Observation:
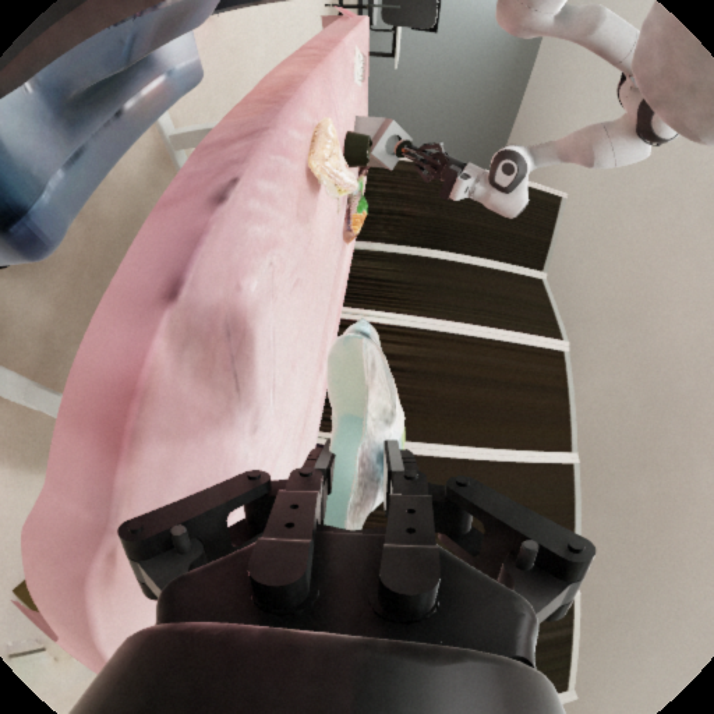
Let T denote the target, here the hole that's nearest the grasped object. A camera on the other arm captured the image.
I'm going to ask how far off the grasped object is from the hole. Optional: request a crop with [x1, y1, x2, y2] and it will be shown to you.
[300, 60, 440, 200]
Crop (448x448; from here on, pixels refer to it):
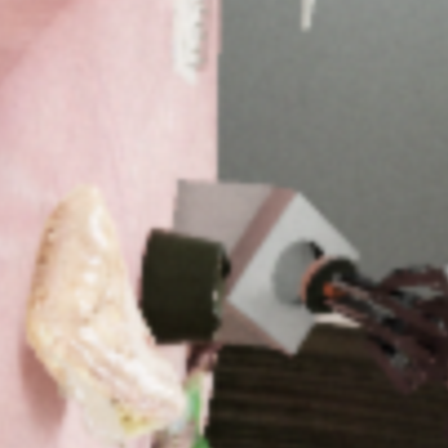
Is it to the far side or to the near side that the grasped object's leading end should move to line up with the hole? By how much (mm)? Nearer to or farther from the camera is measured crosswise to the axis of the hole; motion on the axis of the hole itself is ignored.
Can't tell exactly from this view: probably between 6 mm to the near side and 17 mm to the far side. I'd look again from closer, or from another side.
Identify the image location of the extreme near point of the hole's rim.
[274, 265]
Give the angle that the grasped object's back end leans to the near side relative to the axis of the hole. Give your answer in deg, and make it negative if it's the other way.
-5.3
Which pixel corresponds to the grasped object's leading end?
[321, 279]
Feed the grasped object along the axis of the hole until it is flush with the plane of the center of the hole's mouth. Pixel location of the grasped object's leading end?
[300, 272]
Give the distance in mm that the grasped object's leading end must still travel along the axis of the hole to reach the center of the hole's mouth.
Can't tell exactly from this far: probably 3 to 100 mm. A closer look would settle it.
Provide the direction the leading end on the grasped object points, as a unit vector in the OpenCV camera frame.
[-0.61, -0.74, 0.28]
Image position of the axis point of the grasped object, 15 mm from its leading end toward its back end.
[333, 287]
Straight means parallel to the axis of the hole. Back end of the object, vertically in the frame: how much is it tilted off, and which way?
12.1°, down
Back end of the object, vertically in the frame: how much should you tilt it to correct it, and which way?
12.1°, up
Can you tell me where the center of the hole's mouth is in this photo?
[299, 273]
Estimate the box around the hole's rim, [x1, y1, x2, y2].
[271, 239, 326, 307]
